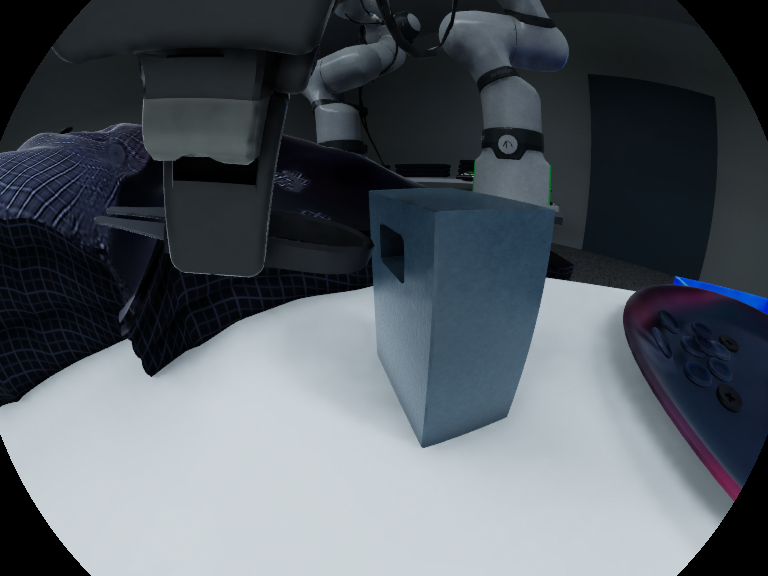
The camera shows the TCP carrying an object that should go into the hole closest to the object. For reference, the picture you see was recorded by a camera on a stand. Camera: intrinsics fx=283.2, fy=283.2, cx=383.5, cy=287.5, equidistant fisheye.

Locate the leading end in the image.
(369, 252)
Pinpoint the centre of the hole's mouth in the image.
(390, 250)
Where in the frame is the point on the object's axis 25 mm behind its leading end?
(280, 237)
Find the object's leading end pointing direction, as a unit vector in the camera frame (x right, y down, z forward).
[0.89, 0.12, 0.43]
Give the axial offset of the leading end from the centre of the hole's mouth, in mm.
6.3
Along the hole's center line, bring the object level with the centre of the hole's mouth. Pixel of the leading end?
(391, 250)
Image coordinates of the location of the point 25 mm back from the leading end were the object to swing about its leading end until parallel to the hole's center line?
(280, 264)
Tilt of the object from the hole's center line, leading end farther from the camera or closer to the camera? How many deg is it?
11° farther
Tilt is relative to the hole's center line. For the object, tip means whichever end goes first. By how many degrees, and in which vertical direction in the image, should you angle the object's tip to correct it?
16° up
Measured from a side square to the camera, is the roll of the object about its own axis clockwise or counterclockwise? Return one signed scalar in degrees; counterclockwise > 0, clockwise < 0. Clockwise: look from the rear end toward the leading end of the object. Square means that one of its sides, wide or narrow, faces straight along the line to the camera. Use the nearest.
-32
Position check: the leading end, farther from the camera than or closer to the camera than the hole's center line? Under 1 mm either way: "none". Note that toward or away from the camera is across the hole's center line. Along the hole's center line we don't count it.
none
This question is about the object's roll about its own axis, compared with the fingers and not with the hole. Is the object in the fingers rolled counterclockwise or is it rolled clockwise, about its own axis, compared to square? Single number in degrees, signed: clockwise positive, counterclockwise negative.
1
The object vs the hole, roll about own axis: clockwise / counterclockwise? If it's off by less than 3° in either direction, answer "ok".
Clockwise
